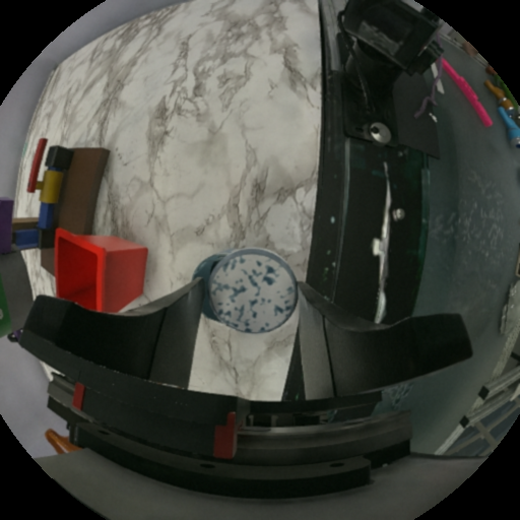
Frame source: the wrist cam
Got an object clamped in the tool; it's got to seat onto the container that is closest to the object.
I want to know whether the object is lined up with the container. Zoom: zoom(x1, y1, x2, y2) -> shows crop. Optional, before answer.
zoom(160, 150, 360, 350)
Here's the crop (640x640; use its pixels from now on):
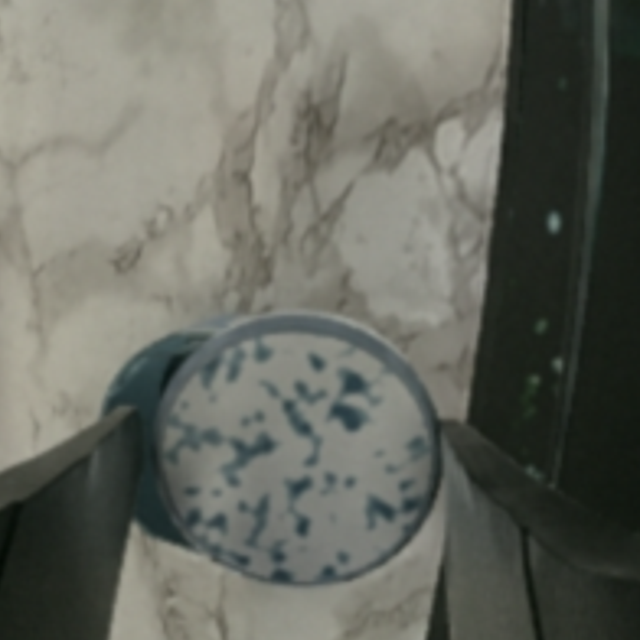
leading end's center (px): (298, 448)
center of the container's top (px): (196, 454)
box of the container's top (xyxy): [94, 344, 307, 554]
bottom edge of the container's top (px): (202, 554)
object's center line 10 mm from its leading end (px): (295, 463)
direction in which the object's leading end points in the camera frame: [0.03, -0.19, 0.98]
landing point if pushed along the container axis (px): (305, 431)
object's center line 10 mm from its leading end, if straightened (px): (293, 462)

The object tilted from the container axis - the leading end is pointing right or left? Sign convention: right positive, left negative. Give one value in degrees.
-3

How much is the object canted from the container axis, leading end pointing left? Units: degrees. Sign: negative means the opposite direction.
3

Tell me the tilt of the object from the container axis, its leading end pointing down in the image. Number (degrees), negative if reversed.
-2

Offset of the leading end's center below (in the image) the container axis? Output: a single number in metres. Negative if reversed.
-0.0073

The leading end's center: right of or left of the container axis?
right

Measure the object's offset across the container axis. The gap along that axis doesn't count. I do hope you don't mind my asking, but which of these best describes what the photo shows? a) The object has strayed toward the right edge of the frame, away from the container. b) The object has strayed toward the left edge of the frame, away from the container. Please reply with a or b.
a
